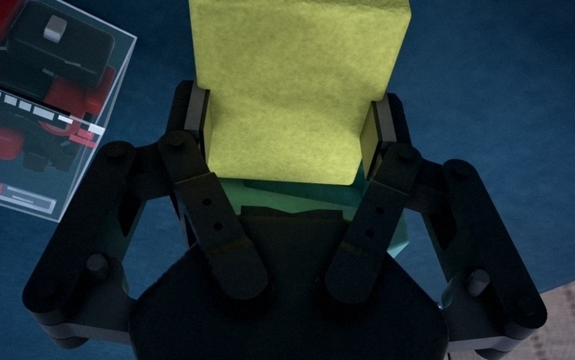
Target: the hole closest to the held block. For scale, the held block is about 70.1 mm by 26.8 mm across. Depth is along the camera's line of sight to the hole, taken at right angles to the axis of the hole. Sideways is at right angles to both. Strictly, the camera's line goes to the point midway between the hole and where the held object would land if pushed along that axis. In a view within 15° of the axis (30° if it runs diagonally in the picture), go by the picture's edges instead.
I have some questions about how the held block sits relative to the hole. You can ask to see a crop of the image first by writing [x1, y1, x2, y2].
[100, 0, 450, 350]
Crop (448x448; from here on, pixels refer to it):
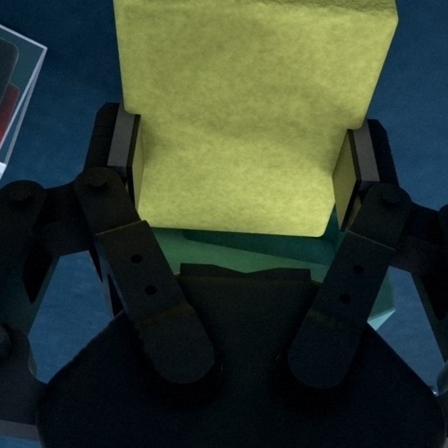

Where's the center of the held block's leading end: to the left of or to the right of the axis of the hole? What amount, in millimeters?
left, 17.8 mm

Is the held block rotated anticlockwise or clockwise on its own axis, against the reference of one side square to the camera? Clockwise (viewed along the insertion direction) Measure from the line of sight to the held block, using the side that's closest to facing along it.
anticlockwise

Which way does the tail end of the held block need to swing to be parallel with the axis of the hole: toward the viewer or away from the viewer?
away

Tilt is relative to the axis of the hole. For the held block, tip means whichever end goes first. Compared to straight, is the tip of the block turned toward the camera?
No

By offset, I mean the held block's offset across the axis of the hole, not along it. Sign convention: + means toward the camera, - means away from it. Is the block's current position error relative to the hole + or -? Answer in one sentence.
The error is +.

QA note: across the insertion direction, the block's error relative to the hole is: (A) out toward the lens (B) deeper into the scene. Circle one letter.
A
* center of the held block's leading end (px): [231, 205]
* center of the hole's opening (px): [272, 226]
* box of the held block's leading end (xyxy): [137, 173, 322, 239]
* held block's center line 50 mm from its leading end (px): [242, 111]
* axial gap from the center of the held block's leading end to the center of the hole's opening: 8.2 mm
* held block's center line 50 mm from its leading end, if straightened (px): [274, 108]
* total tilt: 13°
